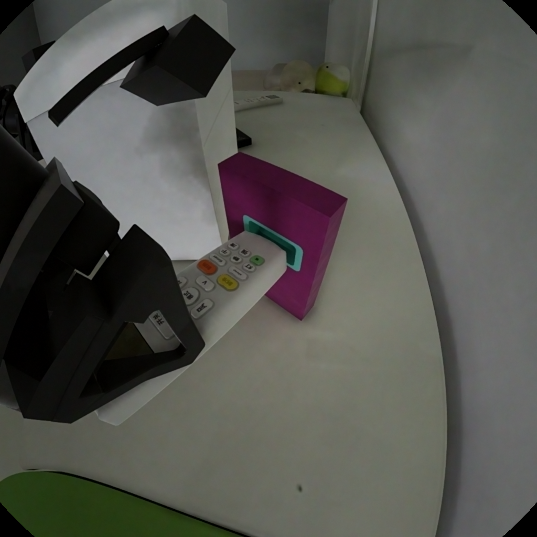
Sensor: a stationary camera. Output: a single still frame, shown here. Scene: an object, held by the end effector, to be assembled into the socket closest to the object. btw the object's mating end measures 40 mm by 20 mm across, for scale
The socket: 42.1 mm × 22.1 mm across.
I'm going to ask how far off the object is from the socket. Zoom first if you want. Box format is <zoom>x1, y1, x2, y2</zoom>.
<zoom>90, 150, 350, 410</zoom>
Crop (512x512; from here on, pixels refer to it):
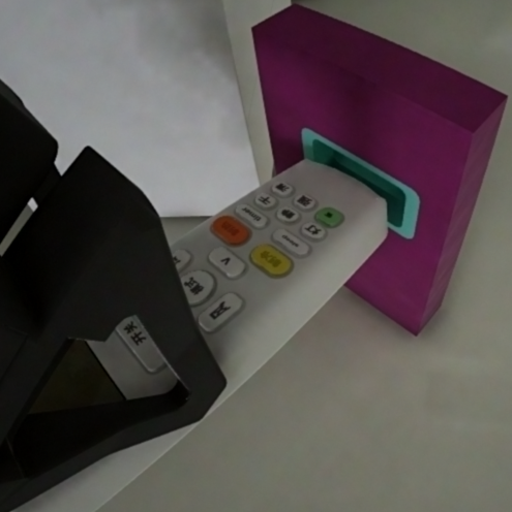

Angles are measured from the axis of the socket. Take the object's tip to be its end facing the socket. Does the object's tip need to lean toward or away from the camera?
It needs to lean toward the camera.

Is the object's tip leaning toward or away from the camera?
It's leaning away from the camera.

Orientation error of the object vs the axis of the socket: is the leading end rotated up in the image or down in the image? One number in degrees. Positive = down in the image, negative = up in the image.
5

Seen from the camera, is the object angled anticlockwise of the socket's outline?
Yes

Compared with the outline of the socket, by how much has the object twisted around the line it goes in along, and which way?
Anticlockwise, 9°.

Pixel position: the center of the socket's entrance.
(356, 183)

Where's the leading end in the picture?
(350, 192)

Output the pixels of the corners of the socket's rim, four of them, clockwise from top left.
(311, 136), (406, 192), (401, 230), (315, 176)

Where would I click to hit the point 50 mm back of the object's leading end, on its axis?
(243, 277)

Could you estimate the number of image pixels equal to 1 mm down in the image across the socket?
2.8

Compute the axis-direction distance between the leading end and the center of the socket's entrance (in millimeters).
5 mm

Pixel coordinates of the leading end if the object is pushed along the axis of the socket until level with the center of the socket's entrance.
(359, 184)

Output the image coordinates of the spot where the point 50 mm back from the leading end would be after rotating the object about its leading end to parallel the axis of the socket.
(250, 288)

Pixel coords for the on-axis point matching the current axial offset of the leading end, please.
(348, 191)
